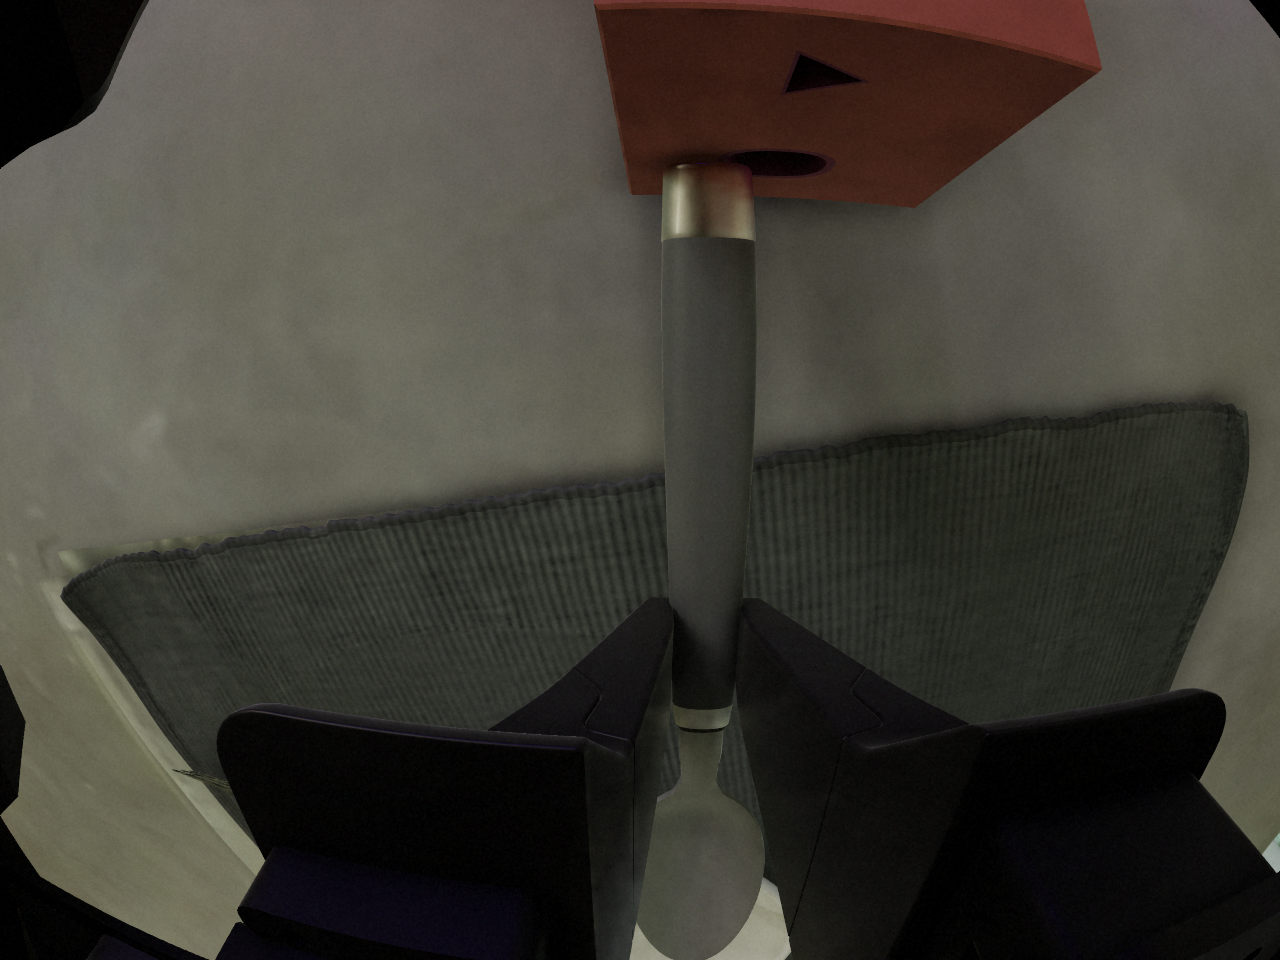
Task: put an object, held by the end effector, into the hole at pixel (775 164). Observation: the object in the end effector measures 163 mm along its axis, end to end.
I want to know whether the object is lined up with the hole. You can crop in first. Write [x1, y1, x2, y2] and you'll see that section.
[510, 70, 940, 500]
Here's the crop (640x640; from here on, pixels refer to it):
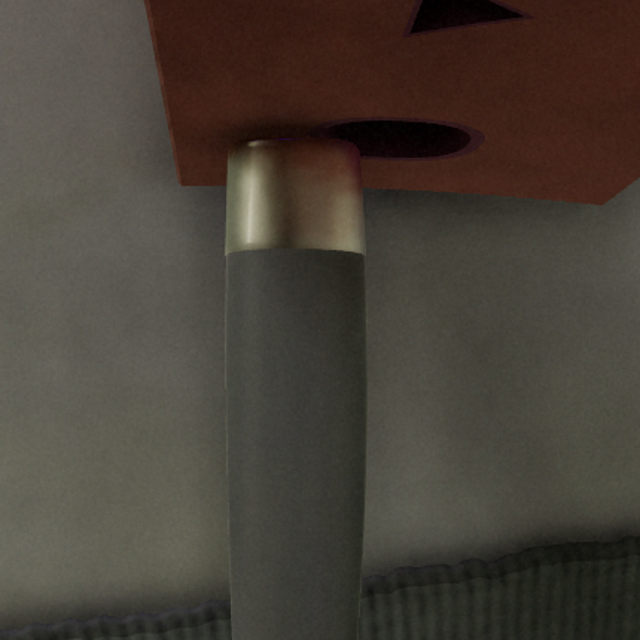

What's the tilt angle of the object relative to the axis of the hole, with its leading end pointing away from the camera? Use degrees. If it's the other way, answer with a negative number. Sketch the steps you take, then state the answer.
Leading end at [293, 145]
50 mm back along its center line: [294, 601]
If it were straight, that would be at [296, 607]
The difference has a component of 4.6 px further from the camera
At about 1.21 px/mm, that's 4.6 / 1.21 = 3.8 mm
Its tail end leans asin(3.8 / 50) = 4° that way, so its leading end points nearer to the camera
Final answer: -4

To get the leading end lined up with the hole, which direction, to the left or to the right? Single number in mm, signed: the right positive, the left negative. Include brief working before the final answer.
Leading end at [293, 145], hole at [395, 140]
Gap along the axis ≈ 0.7 mm
Pushed straight in, it lands at [293, 139]
Its miss has a component of 101.5 px to the left
Scale that way ≈ 9.27 px/mm
Offset = 101.5 / 9.27 = 10.9 mm
Final answer: 10.9
